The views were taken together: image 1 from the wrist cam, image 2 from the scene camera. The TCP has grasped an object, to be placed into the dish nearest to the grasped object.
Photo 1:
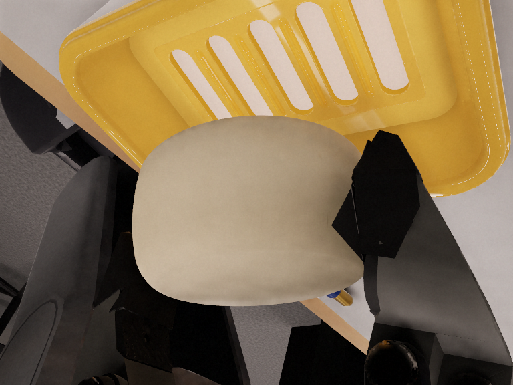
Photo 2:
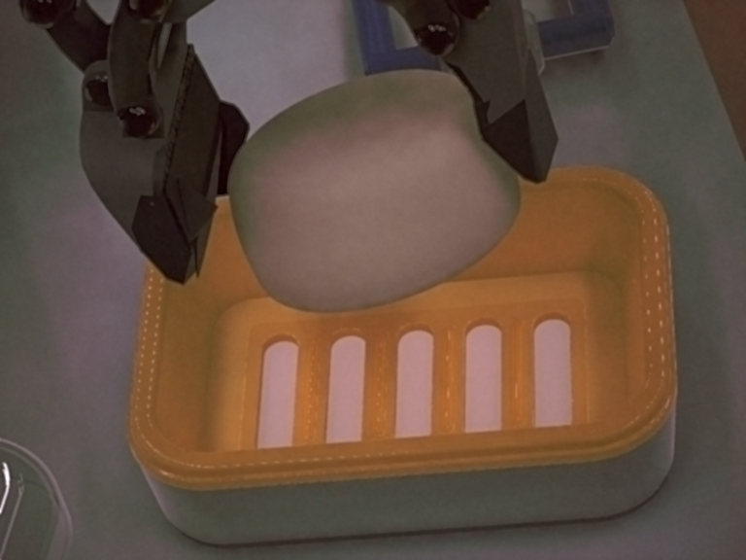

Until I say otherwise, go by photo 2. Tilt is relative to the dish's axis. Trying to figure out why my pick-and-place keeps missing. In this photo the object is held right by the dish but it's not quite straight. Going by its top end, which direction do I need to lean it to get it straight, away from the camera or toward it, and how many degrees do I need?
Toward the camera, 19°
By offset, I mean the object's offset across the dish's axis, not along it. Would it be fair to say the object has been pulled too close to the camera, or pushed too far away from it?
pushed
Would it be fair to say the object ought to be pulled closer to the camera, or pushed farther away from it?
pulled
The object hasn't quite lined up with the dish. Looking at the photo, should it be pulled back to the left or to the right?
It should be pulled back to the left.
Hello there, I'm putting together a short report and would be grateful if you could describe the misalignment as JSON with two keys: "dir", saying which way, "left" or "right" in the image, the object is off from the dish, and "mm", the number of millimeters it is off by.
{"dir": "right", "mm": 1.9}
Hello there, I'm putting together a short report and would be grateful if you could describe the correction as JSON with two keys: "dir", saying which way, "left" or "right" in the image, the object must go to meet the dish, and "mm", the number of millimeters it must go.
{"dir": "left", "mm": 1.9}
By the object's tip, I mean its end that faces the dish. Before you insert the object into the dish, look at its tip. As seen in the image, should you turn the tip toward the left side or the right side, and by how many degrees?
The left side, 8 degrees
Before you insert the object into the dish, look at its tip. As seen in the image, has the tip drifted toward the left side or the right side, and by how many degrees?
The right side, 8 degrees
